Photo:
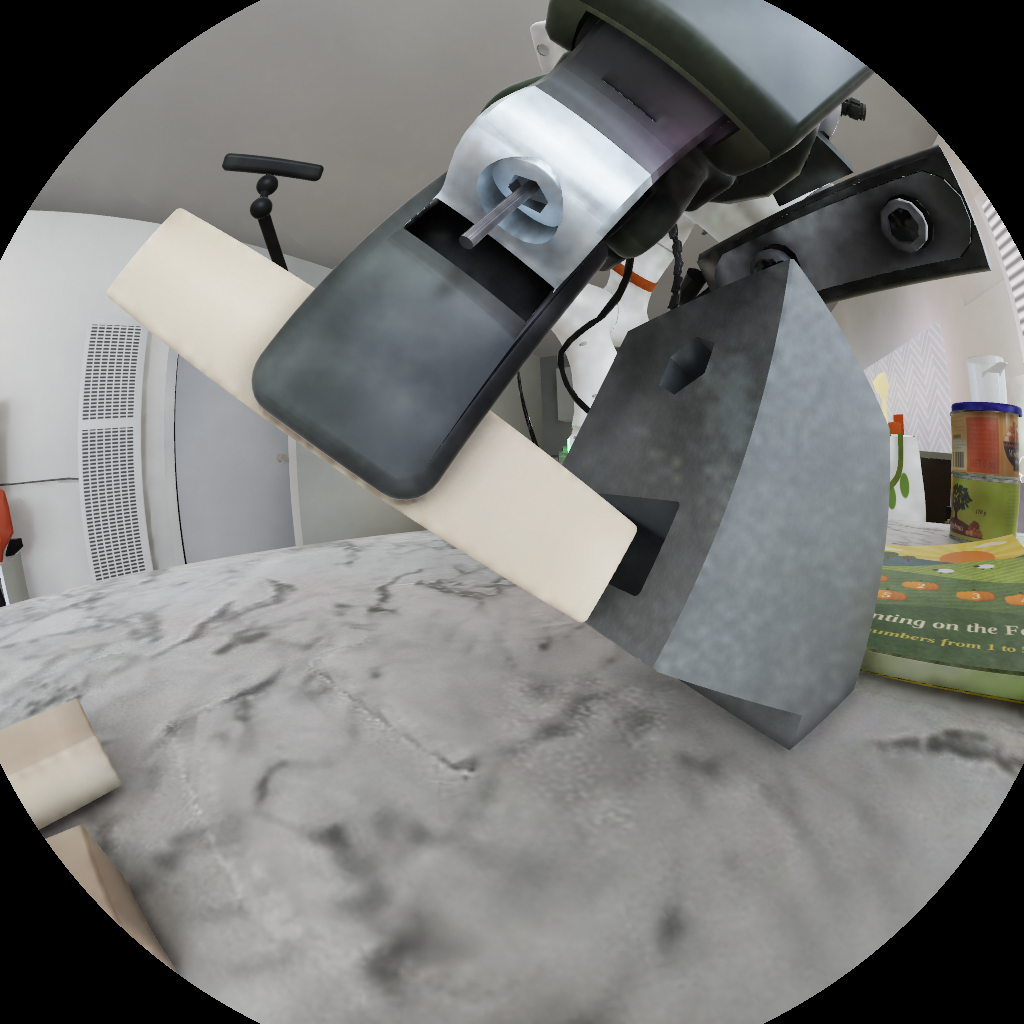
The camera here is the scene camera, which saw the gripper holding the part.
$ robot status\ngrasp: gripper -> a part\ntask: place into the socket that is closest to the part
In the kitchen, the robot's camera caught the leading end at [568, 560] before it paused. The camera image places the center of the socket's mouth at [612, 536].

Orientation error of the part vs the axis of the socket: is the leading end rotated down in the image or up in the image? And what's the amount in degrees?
Down, 6°
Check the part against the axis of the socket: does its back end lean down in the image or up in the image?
Up
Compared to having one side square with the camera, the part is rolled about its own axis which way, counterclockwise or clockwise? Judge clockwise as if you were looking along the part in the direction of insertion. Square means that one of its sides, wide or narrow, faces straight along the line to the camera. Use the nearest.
Counterclockwise
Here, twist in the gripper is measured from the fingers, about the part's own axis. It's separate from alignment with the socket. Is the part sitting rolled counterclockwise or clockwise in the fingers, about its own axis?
Counterclockwise
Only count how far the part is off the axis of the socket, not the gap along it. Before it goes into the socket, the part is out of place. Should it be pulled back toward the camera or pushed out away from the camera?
Pushed out
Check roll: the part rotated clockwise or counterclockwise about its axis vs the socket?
Counterclockwise
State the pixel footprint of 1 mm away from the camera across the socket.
3.2
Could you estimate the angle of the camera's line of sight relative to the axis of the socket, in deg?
56°
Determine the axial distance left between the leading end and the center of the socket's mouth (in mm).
7.6 mm
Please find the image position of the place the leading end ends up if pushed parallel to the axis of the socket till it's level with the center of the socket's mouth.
[604, 579]
